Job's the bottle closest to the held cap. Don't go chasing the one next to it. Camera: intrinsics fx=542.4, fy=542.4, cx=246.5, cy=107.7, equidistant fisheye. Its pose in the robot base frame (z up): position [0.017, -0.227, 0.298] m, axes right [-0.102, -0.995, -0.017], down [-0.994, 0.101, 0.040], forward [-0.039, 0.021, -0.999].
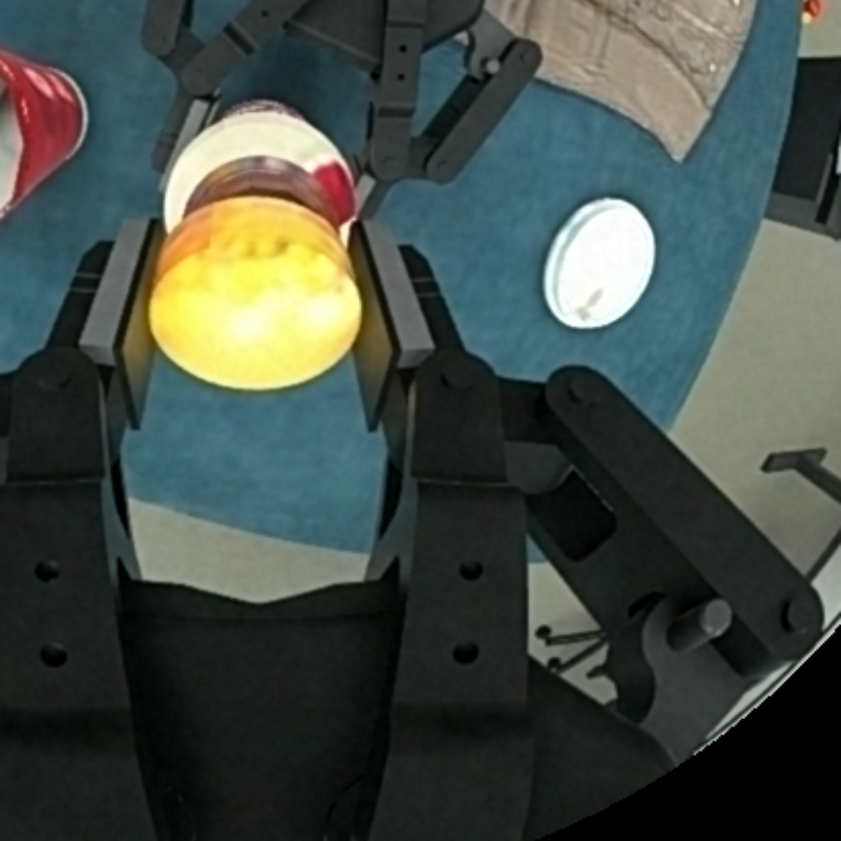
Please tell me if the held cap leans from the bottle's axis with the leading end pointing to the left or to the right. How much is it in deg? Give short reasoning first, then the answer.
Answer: Leading end at (252, 273)
10 mm back along its center line: (252, 305)
If it were straight, that would be at (252, 291)
The difference has a component of 0.6 px to the right
At about 5.38 px/mm, that's 0.6 / 5.38 = 0.1 mm
Its rear end leans asin(0.1 / 10) = 1° that way, so its leading end points to the left
Final answer: 1° left
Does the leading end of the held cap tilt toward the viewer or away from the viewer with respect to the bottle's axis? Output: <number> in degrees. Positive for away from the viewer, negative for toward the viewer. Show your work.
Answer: Leading end at (252, 273)
10 mm back along its center line: (252, 305)
If it were straight, that would be at (252, 291)
The difference has a component of 15.4 px away from the viewer
At about 4.87 px/mm, that's 15.4 / 4.87 = 3.2 mm
Its rear end leans asin(3.2 / 10) = 19° that way, so its leading end points toward the viewer
Final answer: -19
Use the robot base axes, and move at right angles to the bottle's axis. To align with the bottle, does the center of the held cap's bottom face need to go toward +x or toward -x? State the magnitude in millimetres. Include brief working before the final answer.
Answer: Move to the right ≈ 1.7 mm, along [-0.09, -1.00, 0.00]
Move away from the viewer ≈ -2.0 mm, along [-1.00, 0.09, 0.00]
x: 1.7 × -0.09 + -2.0 × -1.0 = 1.8 mm
Final answer: 1.8 mm +x
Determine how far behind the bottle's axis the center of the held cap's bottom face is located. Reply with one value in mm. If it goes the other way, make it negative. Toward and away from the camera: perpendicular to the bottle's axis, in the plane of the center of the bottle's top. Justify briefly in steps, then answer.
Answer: Leading end at (252, 273), bottle at (260, 255)
Gap along the axis ≈ 5.6 mm
Pushed straight on, it lands at (252, 264)
Its miss has a component of 8.7 px away from the viewer
Scale that way ≈ 4.43 px/mm
Offset = 8.7 / 4.43 = 2.0 mm
Final answer: 2.0
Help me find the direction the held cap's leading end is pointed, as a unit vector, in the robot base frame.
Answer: [0.32, -0.02, -0.95]
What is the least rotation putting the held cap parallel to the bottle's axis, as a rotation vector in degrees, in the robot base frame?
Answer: [1, 18, 0]
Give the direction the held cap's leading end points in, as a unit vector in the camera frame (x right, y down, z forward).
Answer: [0.00, -0.35, 0.94]
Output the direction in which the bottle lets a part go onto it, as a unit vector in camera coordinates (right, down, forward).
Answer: [0.02, -0.04, 1.00]
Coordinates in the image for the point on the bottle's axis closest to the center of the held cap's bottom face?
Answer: (261, 264)
